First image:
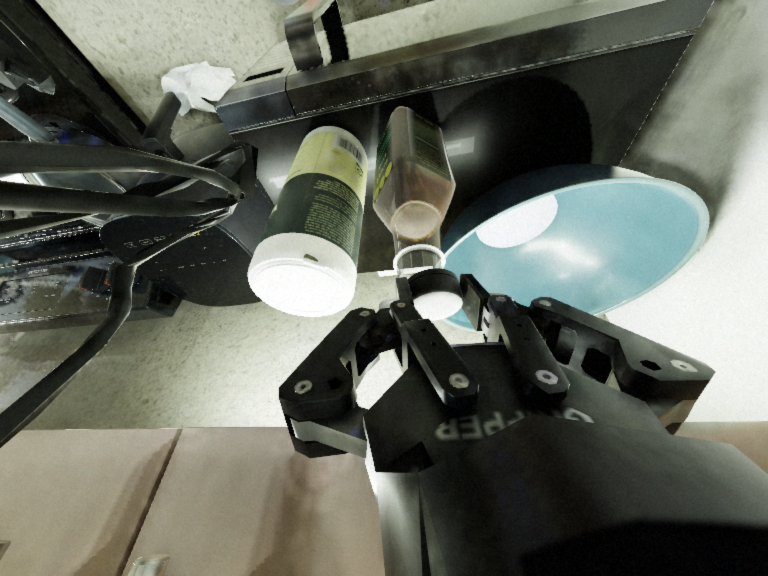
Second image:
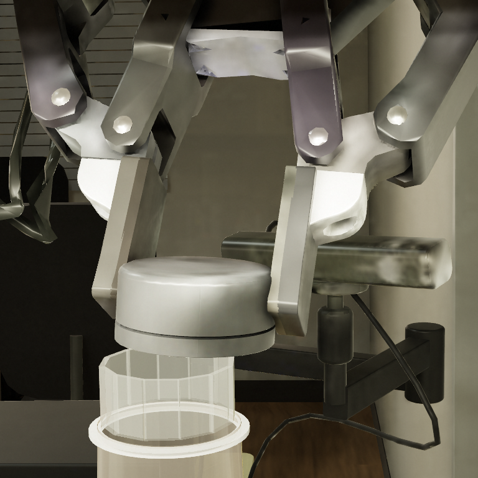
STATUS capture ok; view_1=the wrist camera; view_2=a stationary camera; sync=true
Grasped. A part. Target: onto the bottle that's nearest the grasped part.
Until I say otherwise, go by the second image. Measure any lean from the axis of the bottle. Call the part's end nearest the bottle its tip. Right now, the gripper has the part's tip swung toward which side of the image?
Left
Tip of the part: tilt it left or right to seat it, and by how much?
Right by 4°
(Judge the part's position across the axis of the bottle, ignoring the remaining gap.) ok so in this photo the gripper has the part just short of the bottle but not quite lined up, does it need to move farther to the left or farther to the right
farther to the left
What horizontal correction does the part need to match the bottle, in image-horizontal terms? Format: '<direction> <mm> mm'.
left 7 mm
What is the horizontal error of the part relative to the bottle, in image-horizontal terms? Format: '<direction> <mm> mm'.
right 7 mm
